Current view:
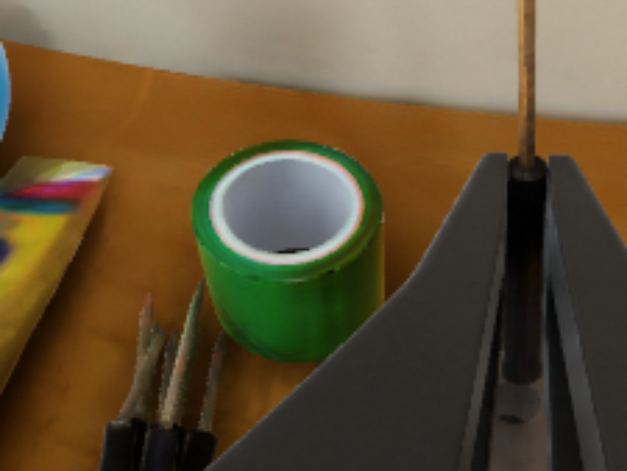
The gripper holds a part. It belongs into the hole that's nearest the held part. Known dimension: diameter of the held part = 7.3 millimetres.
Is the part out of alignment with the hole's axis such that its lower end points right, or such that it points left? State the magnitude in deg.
right, 5.8°

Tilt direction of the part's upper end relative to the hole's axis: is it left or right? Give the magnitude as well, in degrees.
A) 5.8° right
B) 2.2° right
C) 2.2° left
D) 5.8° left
D

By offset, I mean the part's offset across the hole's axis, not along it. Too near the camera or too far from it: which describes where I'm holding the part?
Too far from it.

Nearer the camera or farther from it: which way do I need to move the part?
Nearer the camera.

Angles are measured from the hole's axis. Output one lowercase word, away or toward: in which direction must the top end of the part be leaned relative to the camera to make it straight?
toward

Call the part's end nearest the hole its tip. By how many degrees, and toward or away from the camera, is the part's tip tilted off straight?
3.8 degrees, toward the camera.
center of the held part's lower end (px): (521, 370)
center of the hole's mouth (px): (515, 402)
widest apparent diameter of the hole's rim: 52 px
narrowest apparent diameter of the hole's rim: 43 px
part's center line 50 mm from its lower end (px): (526, 143)
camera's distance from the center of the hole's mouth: 14.8 cm
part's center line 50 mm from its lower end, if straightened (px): (562, 165)
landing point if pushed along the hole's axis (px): (517, 389)
